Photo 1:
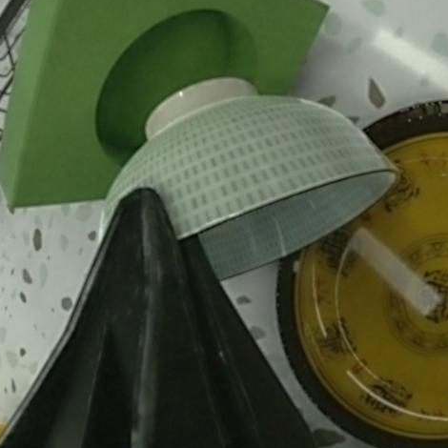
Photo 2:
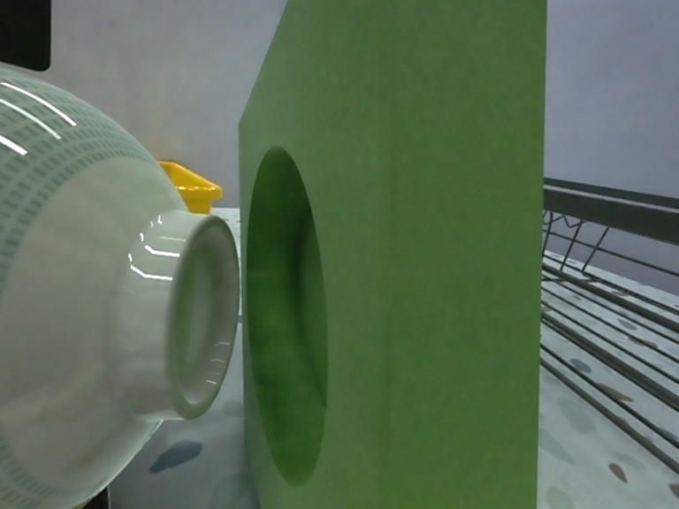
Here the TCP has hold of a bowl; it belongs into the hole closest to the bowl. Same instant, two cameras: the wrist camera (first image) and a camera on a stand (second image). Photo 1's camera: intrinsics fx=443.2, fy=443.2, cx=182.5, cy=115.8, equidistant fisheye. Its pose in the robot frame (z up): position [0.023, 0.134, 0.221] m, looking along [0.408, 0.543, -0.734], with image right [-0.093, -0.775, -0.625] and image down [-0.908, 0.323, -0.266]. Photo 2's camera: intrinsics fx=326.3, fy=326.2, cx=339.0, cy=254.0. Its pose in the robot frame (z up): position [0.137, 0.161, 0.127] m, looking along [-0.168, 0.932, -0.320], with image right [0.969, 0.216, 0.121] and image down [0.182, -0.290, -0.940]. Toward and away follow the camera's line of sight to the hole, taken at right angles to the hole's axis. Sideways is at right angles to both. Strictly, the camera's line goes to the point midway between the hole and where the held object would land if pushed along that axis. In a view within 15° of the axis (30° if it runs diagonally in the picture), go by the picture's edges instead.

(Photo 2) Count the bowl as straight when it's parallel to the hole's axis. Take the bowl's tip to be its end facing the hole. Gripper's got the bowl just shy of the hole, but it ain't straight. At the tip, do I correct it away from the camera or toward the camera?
Away

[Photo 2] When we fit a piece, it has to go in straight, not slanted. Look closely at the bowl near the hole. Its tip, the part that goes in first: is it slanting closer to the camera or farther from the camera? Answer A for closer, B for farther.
A

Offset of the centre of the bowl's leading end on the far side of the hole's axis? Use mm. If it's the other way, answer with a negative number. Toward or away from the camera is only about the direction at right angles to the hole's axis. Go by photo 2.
-0.5

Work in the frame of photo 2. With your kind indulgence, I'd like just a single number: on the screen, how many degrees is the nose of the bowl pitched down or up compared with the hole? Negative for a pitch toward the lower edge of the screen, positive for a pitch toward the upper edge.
-7.4°

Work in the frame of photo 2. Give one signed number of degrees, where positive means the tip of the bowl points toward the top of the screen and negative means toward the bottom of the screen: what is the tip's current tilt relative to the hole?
-7.4
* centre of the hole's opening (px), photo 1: (183, 97)
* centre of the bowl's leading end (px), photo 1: (201, 114)
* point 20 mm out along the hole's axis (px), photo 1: (210, 123)
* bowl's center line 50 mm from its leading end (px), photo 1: (247, 227)
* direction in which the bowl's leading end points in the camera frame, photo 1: [-0.31, -0.82, 0.48]
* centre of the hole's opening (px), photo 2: (269, 306)
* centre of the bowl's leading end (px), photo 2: (215, 312)
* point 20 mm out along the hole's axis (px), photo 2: (186, 314)
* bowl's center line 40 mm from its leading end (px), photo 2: (47, 305)
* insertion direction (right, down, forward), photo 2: [0.91, -0.02, 0.41]
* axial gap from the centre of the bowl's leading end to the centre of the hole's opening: 13.6 mm
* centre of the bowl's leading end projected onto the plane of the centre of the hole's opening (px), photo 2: (270, 307)
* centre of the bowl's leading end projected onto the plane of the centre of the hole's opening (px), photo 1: (184, 96)

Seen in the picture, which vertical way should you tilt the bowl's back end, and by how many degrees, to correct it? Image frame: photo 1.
Up, 20.7°

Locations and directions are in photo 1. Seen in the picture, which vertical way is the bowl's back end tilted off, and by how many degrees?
Down, 20.7°
